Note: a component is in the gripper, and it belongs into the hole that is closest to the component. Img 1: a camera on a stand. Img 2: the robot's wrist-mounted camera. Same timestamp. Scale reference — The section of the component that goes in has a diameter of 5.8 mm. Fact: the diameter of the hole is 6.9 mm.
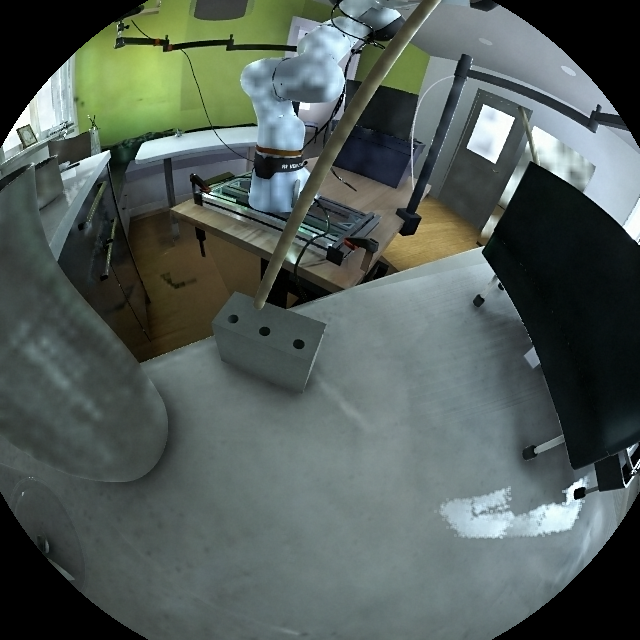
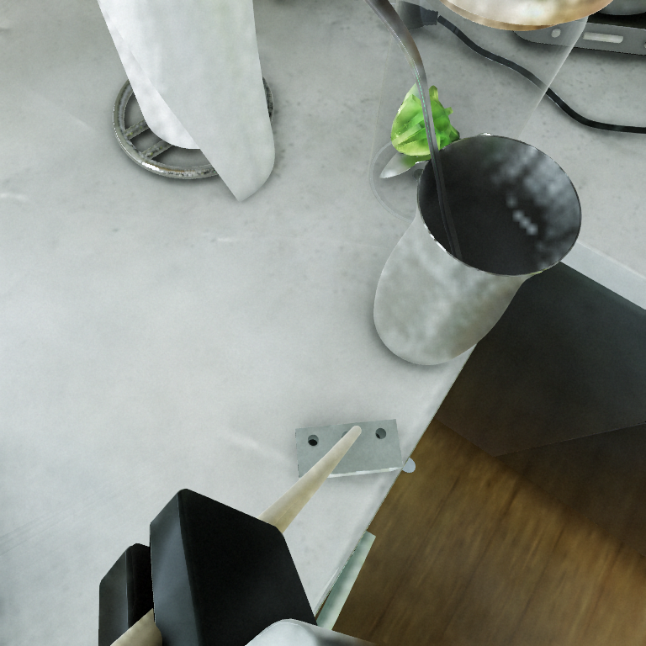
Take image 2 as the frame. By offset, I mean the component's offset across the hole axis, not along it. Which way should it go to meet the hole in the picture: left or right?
Left
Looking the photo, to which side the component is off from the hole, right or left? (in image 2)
Right
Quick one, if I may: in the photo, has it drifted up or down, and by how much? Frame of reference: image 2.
Up, 1.4 mm
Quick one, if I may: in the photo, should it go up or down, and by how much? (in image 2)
Down, 1.4 mm
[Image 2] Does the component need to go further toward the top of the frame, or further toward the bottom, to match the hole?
Further toward the bottom
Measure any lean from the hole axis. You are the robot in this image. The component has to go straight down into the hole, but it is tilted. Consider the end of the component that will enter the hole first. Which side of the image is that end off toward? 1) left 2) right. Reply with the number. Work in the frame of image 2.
2
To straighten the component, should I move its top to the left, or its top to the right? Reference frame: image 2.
Top to the right
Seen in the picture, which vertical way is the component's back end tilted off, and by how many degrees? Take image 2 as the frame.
Down, 13°
